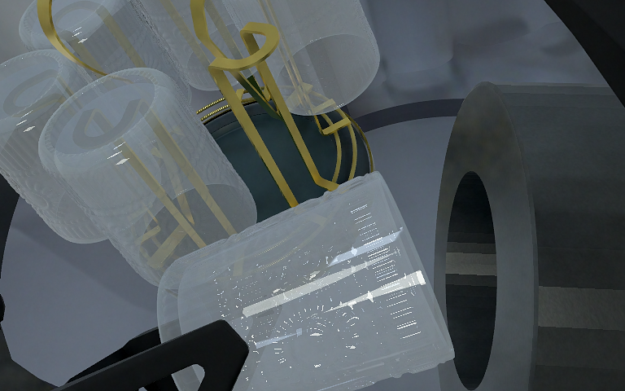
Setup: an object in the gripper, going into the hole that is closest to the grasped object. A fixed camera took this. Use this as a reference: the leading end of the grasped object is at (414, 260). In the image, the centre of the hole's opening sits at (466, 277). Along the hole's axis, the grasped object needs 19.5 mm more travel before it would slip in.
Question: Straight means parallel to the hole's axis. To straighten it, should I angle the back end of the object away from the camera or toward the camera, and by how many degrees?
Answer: Toward the camera, 5 degrees
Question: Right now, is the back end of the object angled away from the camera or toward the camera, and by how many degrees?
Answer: Away from the camera, 5 degrees
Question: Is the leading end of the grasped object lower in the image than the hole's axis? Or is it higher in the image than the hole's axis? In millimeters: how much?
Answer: 6 mm higher
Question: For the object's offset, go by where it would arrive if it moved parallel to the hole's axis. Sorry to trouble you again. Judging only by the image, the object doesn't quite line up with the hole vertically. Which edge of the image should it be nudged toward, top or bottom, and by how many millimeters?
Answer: Bottom, 6 mm
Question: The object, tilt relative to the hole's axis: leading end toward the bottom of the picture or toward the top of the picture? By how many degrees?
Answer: 24 degrees up
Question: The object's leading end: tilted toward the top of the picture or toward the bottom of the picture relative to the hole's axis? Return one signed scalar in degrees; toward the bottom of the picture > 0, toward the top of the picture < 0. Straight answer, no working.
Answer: -24
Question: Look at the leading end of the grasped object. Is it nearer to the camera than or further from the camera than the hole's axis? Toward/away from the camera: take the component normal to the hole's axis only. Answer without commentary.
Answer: Further
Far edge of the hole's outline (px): (445, 275)
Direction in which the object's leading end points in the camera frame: [0.92, -0.37, -0.08]
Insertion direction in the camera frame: [1.00, 0.04, -0.06]
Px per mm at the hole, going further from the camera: 0.6
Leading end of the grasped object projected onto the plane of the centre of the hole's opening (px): (464, 263)
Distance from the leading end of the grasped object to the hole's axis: 6 mm
